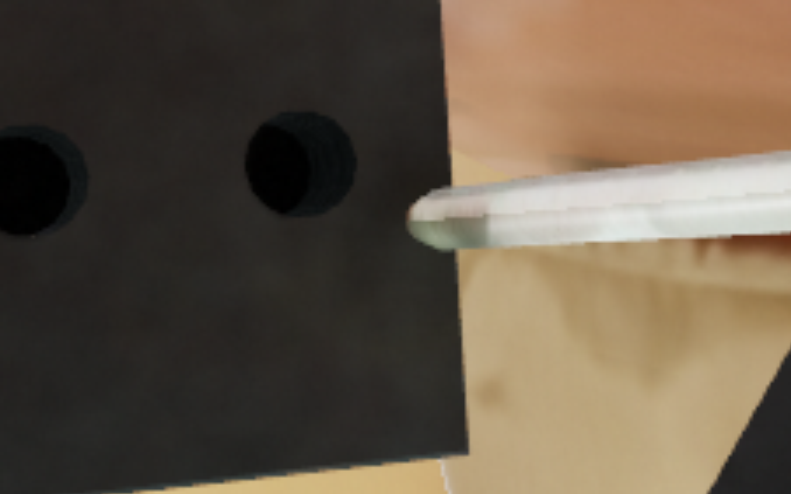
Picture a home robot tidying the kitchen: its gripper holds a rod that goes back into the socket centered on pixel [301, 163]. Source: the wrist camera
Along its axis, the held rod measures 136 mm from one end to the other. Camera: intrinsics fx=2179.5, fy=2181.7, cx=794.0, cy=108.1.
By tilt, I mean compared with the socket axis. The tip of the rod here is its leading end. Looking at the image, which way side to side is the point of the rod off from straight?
Left
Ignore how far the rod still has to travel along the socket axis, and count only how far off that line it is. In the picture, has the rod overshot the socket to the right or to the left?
It has overshot to the right.
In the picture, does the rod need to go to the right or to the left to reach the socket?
It needs to go to the left.
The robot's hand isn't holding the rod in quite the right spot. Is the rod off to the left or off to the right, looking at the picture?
It's off to the right.
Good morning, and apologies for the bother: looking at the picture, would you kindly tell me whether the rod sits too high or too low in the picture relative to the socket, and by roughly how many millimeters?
Too low, by 4.2 mm
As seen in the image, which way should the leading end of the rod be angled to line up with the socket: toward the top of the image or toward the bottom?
top
